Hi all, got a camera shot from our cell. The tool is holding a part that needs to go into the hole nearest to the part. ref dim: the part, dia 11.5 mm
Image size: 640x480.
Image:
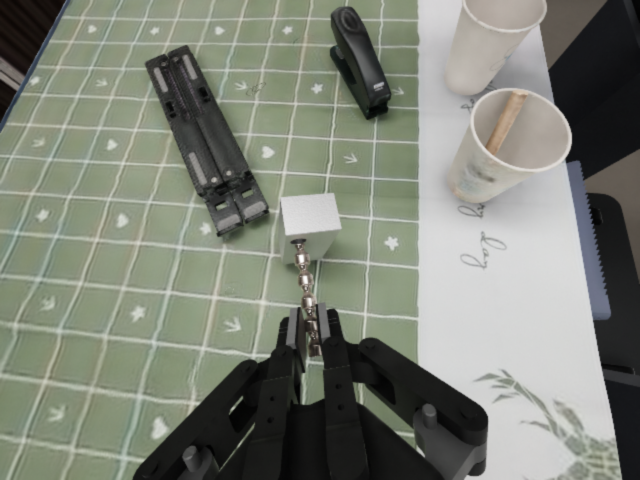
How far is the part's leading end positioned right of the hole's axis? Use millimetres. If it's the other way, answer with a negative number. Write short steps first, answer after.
Leading end at (299,244), hole at (298,241)
Gap along the axis ≈ 1.4 mm
Pushed straight in, it lands at (299,243)
Its miss has a component of 0.8 px right
Scale that way ≈ 1.32 px/mm
Offset = 0.8 / 1.32 = 0.6 mm
=> +0.6

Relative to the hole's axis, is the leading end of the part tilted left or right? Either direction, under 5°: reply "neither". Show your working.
Leading end at (299,244)
50 mm back along its center line: (310,311)
If it were straight, that would be at (310,311)
The difference has a component of 0.6 px left
At about 1.42 px/mm, that's 0.6 / 1.42 = 0.4 mm
Its rear end leans asin(0.4 / 50) = 0° that way
=> neither

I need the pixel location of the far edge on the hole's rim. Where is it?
(298,243)

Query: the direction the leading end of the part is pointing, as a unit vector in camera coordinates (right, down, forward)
[-0.17, -0.94, 0.30]

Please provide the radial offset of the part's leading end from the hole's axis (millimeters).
4.6
